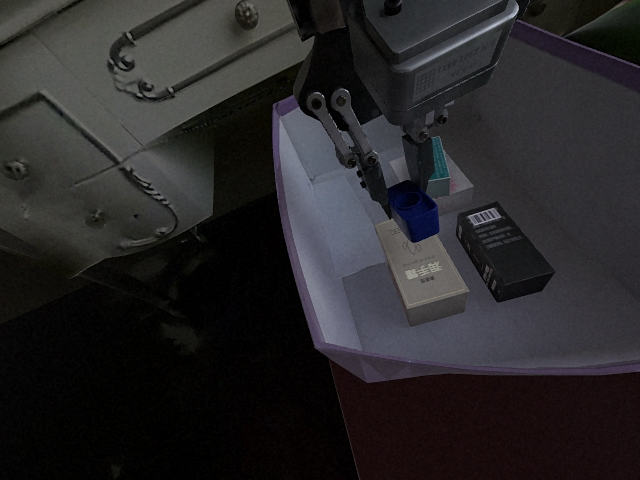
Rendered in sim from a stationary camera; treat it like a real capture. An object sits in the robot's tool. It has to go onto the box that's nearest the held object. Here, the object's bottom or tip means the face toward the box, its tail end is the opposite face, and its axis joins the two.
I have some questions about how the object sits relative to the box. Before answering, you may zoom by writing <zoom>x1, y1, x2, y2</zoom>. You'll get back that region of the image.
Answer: <zoom>330, 170, 510, 350</zoom>
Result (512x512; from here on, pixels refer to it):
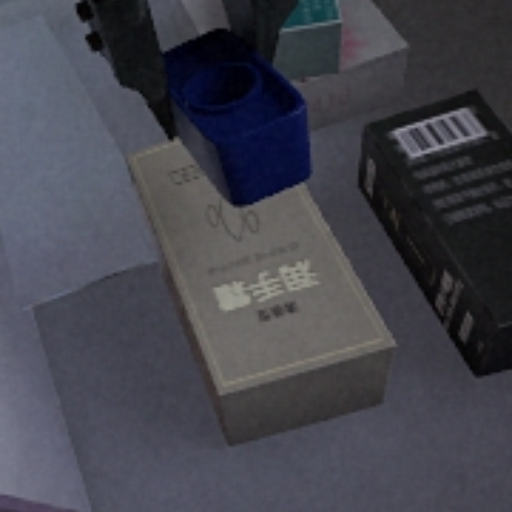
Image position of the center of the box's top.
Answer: (241, 235)
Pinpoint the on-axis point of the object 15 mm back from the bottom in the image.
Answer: (227, 109)
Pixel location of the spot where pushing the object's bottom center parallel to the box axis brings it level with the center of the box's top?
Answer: (243, 223)
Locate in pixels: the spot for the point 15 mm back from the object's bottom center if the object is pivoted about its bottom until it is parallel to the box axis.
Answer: (233, 115)
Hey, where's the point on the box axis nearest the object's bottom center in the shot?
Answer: (234, 162)
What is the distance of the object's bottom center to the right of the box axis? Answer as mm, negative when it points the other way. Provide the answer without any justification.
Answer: 1
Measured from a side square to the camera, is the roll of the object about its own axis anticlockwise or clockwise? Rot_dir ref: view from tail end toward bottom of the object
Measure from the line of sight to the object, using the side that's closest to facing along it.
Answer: anticlockwise
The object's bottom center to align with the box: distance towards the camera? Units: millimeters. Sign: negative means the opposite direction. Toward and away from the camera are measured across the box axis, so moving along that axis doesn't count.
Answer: 4
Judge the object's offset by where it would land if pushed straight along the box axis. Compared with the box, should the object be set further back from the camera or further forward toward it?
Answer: Further forward
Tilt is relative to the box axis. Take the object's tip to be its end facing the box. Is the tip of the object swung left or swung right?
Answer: It's swung right.
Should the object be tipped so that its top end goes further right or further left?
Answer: right
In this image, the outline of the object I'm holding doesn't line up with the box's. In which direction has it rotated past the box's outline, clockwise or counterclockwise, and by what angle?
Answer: Counterclockwise, 6°.
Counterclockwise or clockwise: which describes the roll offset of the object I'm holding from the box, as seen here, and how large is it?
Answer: Counterclockwise, 6°.
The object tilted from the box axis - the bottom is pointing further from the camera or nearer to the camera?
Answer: nearer
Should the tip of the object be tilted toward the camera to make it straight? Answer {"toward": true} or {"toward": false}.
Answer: {"toward": false}
